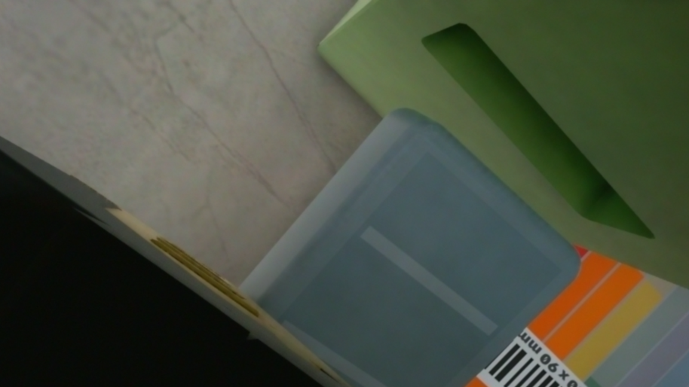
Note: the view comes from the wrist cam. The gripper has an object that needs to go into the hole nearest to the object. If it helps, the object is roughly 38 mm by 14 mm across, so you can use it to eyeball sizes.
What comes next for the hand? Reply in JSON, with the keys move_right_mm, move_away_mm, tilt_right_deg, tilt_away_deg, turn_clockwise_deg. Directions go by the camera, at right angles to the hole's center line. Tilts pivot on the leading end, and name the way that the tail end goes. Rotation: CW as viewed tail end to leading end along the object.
{"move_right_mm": -0.4, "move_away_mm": -7.4, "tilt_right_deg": 0, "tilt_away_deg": -9, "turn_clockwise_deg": -5}
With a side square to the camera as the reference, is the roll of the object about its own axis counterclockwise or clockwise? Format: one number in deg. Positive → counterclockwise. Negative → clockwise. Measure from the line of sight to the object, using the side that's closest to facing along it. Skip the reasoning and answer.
-30
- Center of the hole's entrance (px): (534, 136)
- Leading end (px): (497, 180)
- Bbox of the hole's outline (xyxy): [417, 20, 660, 242]
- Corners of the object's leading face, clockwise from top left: (403, 99), (432, 113), (592, 262), (544, 229)
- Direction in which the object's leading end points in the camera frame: [0.64, -0.74, -0.19]
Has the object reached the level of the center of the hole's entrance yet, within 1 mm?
No
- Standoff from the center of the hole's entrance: 6.3 mm
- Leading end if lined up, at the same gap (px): (503, 169)
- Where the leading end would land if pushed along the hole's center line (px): (525, 150)
